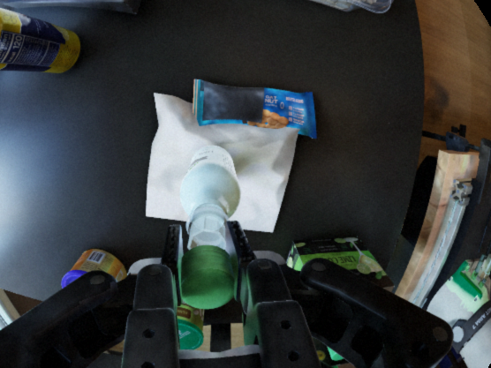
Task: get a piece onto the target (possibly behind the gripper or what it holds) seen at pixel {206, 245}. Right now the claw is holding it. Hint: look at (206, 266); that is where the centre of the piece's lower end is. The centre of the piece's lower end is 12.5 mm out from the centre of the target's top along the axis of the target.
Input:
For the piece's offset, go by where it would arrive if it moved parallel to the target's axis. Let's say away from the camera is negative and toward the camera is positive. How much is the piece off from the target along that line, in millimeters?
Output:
-3.9 mm
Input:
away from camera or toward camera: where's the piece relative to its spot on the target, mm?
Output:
away from camera, 3.9 mm
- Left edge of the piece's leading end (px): (179, 266)
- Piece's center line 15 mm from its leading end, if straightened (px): (204, 288)
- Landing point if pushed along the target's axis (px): (207, 251)
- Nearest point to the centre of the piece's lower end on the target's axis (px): (205, 260)
